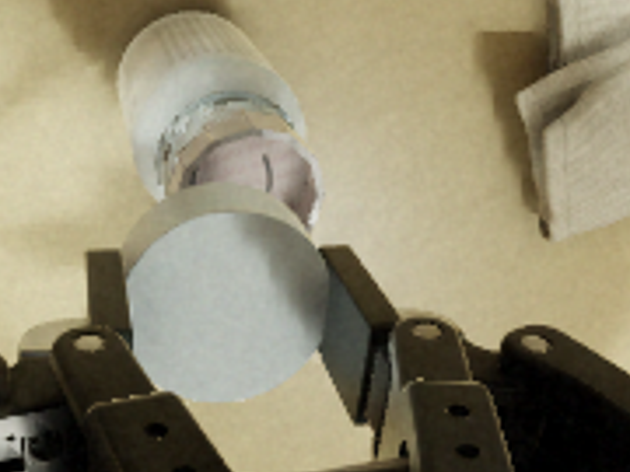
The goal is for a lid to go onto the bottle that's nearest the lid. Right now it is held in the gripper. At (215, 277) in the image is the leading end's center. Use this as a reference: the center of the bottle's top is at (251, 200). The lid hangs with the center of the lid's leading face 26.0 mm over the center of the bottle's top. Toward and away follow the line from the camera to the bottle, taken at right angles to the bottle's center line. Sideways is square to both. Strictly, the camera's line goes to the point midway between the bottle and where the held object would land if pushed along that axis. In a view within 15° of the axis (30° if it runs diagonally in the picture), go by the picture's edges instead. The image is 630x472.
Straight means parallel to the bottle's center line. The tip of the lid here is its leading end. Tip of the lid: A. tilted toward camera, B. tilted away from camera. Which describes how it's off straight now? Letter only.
B
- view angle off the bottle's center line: 30 deg
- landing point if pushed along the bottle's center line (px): (196, 221)
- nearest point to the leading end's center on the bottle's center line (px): (277, 253)
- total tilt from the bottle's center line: 7 deg
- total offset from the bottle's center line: 14.6 mm
